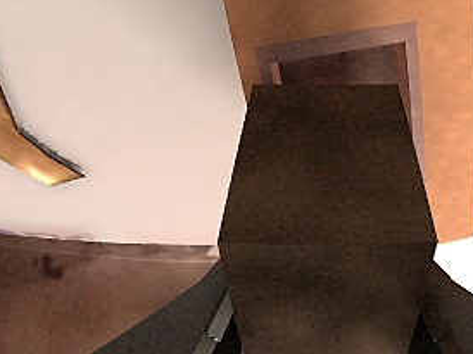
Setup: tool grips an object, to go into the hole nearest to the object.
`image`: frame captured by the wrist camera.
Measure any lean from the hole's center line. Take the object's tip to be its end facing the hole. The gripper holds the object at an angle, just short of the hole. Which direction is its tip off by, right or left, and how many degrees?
Right, 4.9 degrees
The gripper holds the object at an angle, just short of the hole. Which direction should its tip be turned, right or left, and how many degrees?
Left, 4.9 degrees
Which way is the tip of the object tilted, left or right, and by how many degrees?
Right, 4.9 degrees
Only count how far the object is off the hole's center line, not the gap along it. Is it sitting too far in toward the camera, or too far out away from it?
Too far out away from it
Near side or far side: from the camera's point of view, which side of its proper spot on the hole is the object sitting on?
Far side
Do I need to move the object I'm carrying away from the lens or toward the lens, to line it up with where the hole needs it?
I need to move it toward the lens.
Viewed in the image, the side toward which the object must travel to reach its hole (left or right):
Right
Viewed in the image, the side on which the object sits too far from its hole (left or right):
Left
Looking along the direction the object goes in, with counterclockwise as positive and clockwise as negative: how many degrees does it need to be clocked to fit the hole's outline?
8.2°
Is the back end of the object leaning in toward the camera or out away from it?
away
